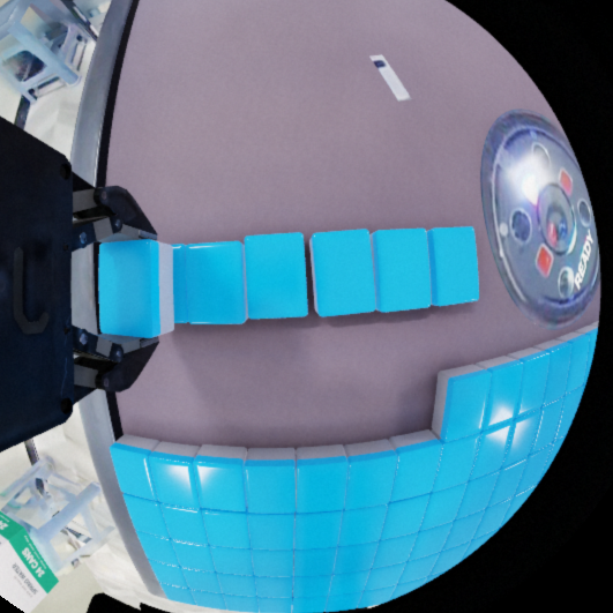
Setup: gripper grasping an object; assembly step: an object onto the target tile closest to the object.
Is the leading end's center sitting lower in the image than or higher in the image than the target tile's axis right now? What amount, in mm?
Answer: 2.0 mm lower
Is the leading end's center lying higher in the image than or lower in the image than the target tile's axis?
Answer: lower
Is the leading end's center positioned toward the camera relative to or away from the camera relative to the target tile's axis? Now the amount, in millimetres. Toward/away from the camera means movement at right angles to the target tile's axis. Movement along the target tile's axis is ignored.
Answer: 2.0 mm away
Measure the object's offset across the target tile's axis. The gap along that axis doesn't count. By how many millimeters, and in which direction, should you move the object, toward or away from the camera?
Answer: 2.0 mm toward the camera
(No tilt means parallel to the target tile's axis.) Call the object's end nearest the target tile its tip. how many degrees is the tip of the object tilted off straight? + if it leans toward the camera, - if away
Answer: +4°
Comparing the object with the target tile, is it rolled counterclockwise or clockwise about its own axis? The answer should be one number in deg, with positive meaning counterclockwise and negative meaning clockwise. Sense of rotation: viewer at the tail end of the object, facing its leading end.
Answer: -1
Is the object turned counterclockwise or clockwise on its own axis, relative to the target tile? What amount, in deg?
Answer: 1 degree clockwise
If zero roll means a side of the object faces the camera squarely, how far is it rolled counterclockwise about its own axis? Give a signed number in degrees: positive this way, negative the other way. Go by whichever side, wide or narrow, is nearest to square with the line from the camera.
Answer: -1
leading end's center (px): (148,288)
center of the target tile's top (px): (159,284)
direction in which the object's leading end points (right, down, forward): [0.19, 0.09, 0.98]
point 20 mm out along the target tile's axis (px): (145,284)
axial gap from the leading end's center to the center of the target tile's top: 12.7 mm
